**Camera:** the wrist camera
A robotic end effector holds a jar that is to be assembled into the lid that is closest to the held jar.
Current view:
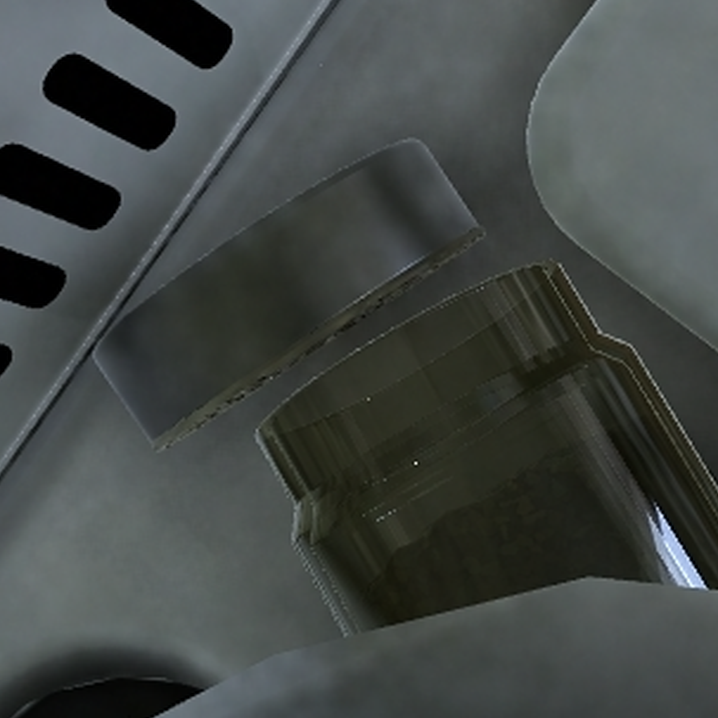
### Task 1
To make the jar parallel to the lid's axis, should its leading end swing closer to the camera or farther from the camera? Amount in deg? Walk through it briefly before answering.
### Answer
If it were straight, the jar would be seen about 91° from end-on
It's seen about 82° from end-on
Its tail end leans 91 - 82 = 9° closer to the camera, so its leading end points farther from the camera
Final answer: Closer, 9°

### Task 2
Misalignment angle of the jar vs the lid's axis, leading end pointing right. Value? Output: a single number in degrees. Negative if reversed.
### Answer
4

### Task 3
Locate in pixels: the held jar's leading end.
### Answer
[407, 350]

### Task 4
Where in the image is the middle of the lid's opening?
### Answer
[320, 342]

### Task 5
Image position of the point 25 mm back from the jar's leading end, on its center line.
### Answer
[516, 537]

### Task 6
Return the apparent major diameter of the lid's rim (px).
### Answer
355 px

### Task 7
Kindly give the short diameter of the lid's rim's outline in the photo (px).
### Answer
8 px

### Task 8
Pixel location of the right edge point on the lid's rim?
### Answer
[468, 242]

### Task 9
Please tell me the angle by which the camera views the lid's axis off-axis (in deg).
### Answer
89°

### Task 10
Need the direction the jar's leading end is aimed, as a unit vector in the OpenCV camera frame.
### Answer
[-0.50, -0.86, 0.11]

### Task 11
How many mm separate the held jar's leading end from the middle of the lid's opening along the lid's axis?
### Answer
6.4 mm

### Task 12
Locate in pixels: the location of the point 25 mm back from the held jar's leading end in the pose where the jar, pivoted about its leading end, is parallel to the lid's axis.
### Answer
[527, 527]

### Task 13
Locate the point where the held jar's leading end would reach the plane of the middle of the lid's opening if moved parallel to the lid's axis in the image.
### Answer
[376, 304]

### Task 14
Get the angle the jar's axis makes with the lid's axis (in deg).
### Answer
10°
